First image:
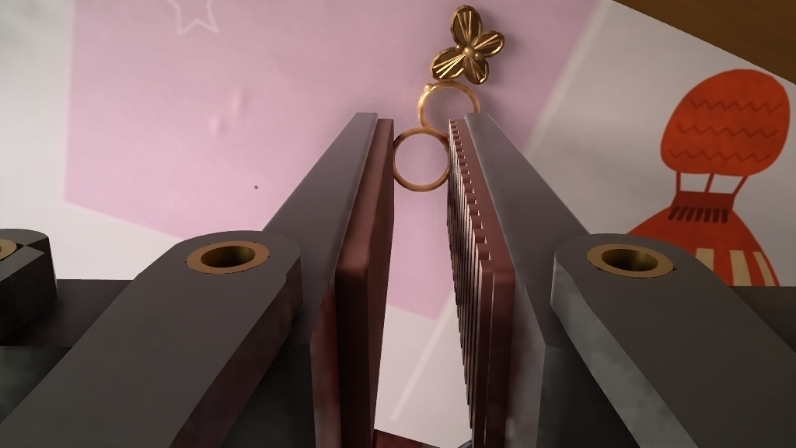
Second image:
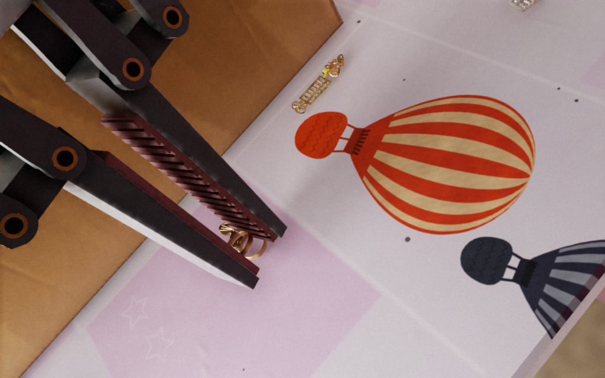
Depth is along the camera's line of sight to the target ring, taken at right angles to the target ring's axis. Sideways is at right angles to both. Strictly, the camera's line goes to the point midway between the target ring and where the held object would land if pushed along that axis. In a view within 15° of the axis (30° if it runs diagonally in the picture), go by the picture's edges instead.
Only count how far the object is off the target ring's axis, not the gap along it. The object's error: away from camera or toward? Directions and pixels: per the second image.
Toward the camera.

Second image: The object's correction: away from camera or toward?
Away from the camera.

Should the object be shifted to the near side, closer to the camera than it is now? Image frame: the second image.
No

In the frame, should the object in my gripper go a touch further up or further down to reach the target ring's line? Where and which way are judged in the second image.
up

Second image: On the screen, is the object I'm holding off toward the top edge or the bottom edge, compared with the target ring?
bottom

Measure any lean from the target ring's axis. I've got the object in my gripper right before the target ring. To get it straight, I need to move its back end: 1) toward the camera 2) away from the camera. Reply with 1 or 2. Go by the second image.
1

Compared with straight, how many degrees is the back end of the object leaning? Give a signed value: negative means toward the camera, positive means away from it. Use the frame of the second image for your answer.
+16°
